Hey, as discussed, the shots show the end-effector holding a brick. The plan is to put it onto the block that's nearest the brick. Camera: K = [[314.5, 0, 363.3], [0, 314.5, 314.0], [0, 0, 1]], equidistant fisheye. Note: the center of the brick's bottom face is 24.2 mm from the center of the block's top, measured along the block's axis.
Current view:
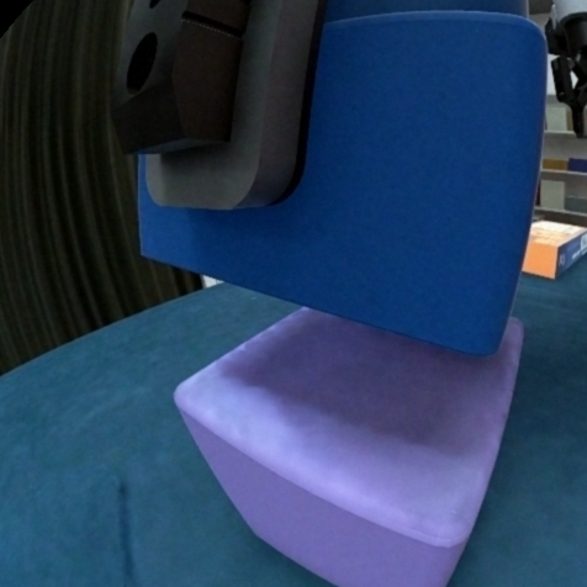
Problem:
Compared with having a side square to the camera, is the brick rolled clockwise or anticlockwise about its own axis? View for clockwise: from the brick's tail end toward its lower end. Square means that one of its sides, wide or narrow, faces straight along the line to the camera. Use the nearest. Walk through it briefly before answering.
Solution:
Across its lower end, its midline runs from (245, 231) to (506, 285)
Square to the camera, that would run from (210, 241) to (492, 266)
So it's rolled about 27° clockwise
Final answer: clockwise

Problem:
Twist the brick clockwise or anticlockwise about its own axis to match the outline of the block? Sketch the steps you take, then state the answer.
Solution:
Across its lower end, its midline runs from (245, 231) to (506, 285)
Matched to the block, that would run from (252, 230) to (505, 288)
So it's rolled about 4° anticlockwise
Final answer: clockwise

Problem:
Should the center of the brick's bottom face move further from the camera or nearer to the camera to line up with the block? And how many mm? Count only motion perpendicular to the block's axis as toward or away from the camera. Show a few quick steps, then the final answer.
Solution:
Lower end at (352, 249), block at (362, 352)
Gap along the axis ≈ 24.2 mm
Pushed straight on, it lands at (361, 349)
Its miss has a component of 2.7 px further from the camera
Scale that way ≈ 2.17 px/mm
Offset = 2.7 / 2.17 = 1.2 mm
Final answer: nearer, 1.2 mm

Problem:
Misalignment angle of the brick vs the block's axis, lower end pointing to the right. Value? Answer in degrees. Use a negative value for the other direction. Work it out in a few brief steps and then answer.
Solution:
Lower end at (352, 249)
50 mm back along its center line: (376, 25)
If it were straight, that would be at (332, 23)
The difference has a component of 44.2 px to the right
At about 4.91 px/mm, that's 44.2 / 4.91 = 9.0 mm
Its tail end leans asin(9.0 / 50) = 10° that way, so its lower end points to the left
Final answer: -10

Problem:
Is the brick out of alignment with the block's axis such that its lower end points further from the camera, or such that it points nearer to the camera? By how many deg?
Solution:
nearer, 1 deg
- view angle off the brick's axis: 78 deg
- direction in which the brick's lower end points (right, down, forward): [-0.10, 0.91, 0.40]
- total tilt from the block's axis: 10 deg
